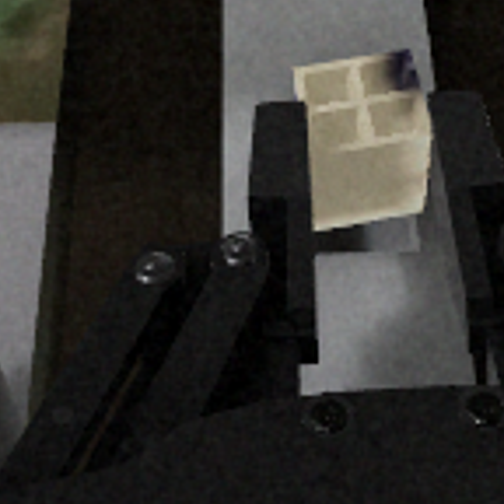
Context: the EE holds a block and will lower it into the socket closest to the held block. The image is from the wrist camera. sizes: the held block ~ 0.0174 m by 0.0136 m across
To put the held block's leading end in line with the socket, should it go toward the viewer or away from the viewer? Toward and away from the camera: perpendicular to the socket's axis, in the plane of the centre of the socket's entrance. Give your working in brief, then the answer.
Leading end at (358, 178), socket at (357, 207)
Gap along the axis ≈ 6.4 mm
Pushed straight in, it lands at (357, 197)
Its miss has a component of 9.7 px away from the viewer
Scale that way ≈ 6.19 px/mm
Offset = 9.7 / 6.19 = 1.6 mm
Final answer: Toward

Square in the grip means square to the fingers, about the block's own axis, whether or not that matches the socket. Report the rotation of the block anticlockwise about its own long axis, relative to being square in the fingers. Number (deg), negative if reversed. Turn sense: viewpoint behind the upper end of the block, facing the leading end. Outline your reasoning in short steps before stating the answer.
Across its leading end, its midline runs from (303, 188) to (413, 168)
Square in the fingers, that would run from (302, 179) to (414, 176)
So it's rolled about 9° anticlockwise
Final answer: 9

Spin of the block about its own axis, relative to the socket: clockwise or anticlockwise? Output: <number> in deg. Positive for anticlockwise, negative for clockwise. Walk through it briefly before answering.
Across its leading end, its midline runs from (303, 188) to (413, 168)
Matched to the socket, that would run from (302, 180) to (414, 175)
So it's rolled about 8° anticlockwise
Final answer: 8

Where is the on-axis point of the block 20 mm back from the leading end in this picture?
(361, 115)

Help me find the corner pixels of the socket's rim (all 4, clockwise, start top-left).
(298, 165), (409, 161), (419, 250), (302, 254)

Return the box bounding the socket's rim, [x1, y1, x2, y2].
[298, 161, 419, 254]

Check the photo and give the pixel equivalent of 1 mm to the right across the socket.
6.4

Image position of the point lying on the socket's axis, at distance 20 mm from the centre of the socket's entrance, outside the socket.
(361, 145)

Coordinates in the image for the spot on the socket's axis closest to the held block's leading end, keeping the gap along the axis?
(358, 188)
